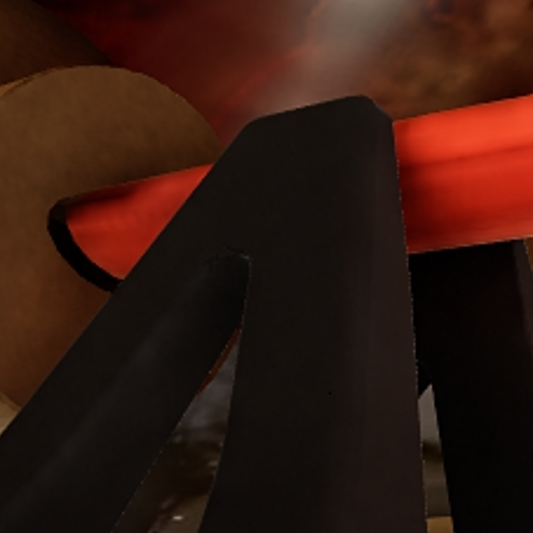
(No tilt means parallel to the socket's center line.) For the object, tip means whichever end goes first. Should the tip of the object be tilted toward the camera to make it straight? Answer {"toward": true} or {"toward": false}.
{"toward": false}
